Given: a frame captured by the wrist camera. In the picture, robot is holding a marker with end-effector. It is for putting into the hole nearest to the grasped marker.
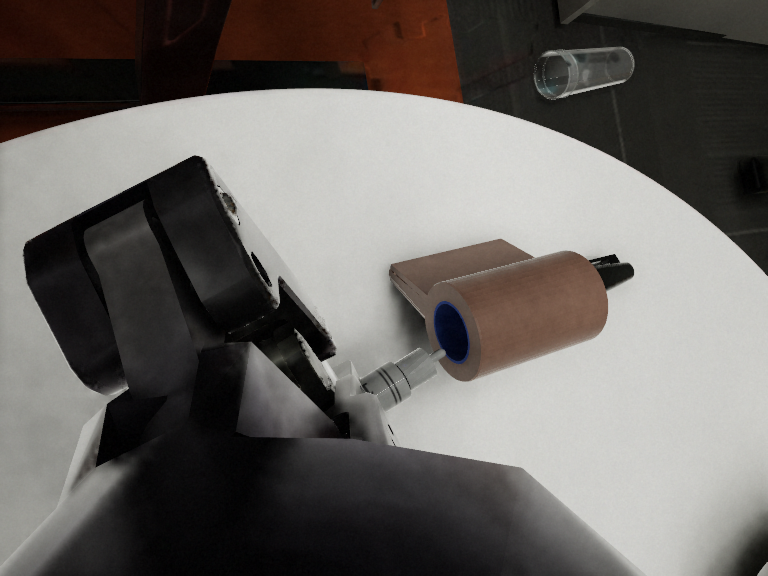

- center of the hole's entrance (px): (450, 332)

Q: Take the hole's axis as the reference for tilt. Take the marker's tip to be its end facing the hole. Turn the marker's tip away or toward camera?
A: away

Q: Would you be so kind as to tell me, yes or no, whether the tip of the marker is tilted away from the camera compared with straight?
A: No

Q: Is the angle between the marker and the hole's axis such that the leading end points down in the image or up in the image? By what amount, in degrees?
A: up, 14 degrees

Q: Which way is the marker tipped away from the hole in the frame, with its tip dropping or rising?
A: rising
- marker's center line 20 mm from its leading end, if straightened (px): (386, 369)

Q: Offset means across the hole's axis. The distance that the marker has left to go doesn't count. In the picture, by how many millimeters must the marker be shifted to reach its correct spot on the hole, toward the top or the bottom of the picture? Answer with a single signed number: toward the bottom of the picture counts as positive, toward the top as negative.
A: -5 mm

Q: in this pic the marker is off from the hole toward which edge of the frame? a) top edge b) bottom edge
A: b
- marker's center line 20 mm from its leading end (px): (390, 384)
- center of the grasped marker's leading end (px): (445, 350)
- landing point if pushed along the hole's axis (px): (455, 347)

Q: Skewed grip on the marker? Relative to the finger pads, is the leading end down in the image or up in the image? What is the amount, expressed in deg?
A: 0 degrees
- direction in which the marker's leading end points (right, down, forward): [0.83, -0.47, 0.30]
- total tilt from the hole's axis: 16 degrees
